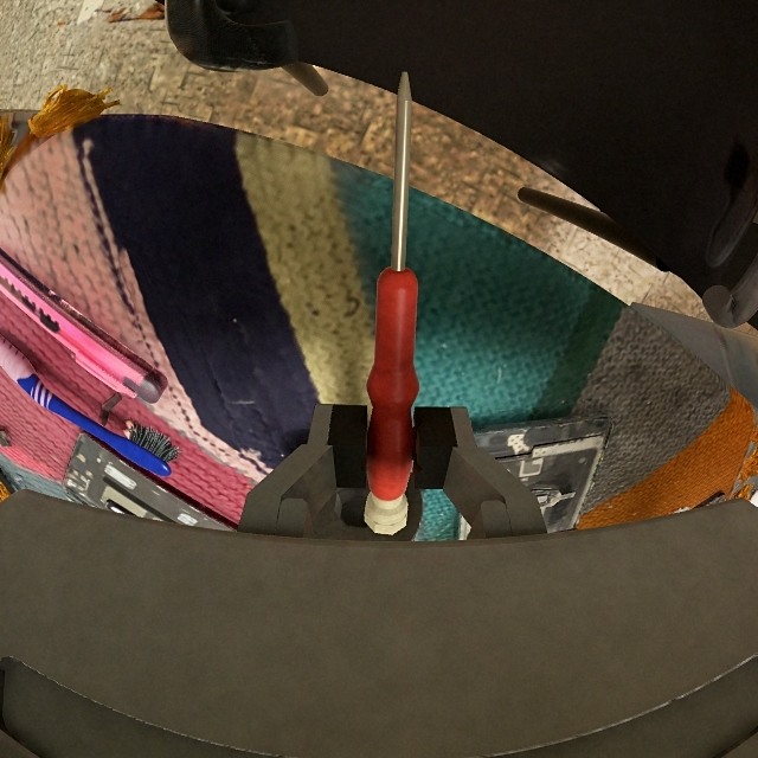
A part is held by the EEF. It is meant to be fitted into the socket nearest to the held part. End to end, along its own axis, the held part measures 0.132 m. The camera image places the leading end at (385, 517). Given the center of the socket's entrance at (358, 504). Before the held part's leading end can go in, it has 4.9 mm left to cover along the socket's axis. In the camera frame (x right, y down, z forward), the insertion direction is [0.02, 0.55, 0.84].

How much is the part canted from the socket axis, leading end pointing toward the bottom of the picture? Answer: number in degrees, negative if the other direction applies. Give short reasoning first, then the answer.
Leading end at (385, 517)
50 mm back along its center line: (391, 415)
If it were straight, that would be at (386, 472)
The difference has a component of 62.3 px toward the top of the picture
At about 3.57 px/mm, that's 62.3 / 3.57 = 17.5 mm
Its tail end leans asin(17.5 / 50) = 20° that way, so its leading end points toward the bottom of the picture
Final answer: +20
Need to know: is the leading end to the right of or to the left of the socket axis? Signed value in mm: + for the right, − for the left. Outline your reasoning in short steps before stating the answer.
Leading end at (385, 517), socket at (358, 504)
Gap along the axis ≈ 4.9 mm
Pushed straight in, it lands at (385, 520)
Its miss has a component of 27.4 px to the right
Scale that way ≈ 2.65 px/mm
Offset = 27.4 / 2.65 = 10.3 mm
Final answer: +10.3
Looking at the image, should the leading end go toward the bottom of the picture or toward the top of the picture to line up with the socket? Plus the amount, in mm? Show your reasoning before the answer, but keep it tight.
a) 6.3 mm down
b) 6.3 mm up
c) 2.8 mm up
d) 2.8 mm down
Leading end at (385, 517), socket at (358, 504)
Gap along the axis ≈ 4.9 mm
Pushed straight in, it lands at (385, 520)
Its miss has a component of 15.9 px toward the bottom of the picture
Scale that way ≈ 2.53 px/mm
Offset = 15.9 / 2.53 = 6.3 mm
Final answer: b
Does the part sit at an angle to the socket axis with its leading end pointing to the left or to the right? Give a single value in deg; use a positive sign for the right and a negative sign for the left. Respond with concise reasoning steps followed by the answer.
Leading end at (385, 517)
50 mm back along its center line: (391, 415)
If it were straight, that would be at (386, 472)
The difference has a component of 6.2 px to the right
At about 3.92 px/mm, that's 6.2 / 3.92 = 1.6 mm
Its tail end leans asin(1.6 / 50) = 2° that way, so its leading end points to the left
Final answer: -2
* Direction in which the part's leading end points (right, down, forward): [-0.02, 0.81, 0.59]
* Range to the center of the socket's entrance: 14.8 cm
